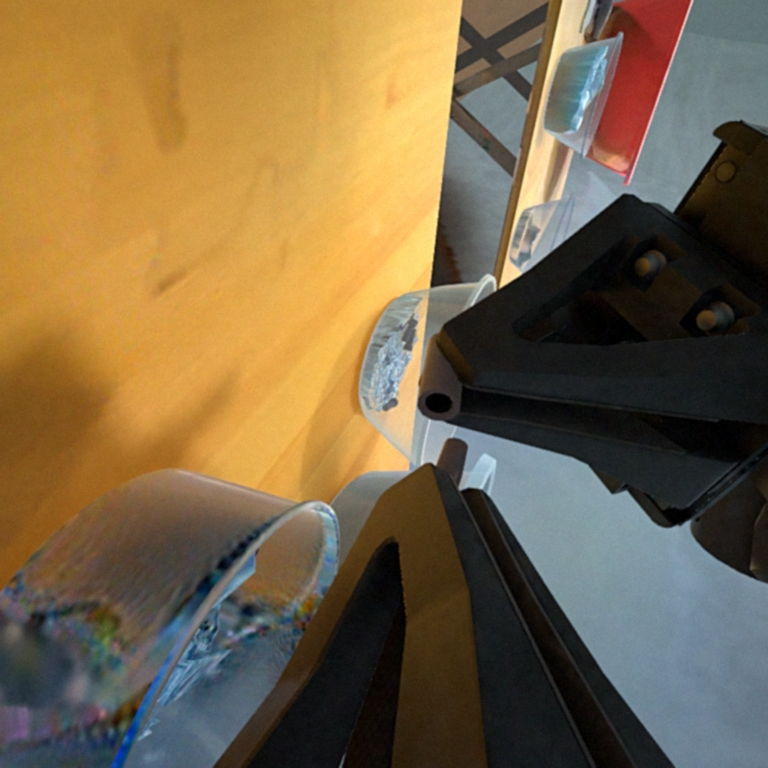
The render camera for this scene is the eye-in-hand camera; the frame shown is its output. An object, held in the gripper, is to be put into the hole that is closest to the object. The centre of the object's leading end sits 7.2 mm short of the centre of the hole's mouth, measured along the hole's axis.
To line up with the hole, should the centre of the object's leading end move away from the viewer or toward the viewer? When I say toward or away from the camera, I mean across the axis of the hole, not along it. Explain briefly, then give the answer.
Leading end at (456, 445), hole at (438, 405)
Gap along the axis ≈ 7.2 mm
Pushed straight in, it lands at (458, 419)
Its miss has a component of 11.7 px away from the viewer
Scale that way ≈ 3.81 px/mm
Offset = 11.7 / 3.81 = 3.1 mm
=> Toward
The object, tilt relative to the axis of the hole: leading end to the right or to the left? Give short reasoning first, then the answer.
Leading end at (456, 445)
10 mm back along its center line: (443, 489)
If it were straight, that would be at (452, 485)
The difference has a component of 8.2 px to the left
At about 5.77 px/mm, that's 8.2 / 5.77 = 1.4 mm
Its tail end leans asin(1.4 / 10) = 8° that way, so its leading end points to the right
=> Right
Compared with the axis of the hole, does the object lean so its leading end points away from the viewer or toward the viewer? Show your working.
If it were straight, the object would be seen about 45° from end-on
It's seen about 53° from end-on
Its tail end leans 53 - 45 = 8° away from the viewer, so its leading end points toward the viewer
=> Toward
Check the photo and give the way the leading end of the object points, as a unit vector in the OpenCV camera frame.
[0.31, -0.70, 0.64]
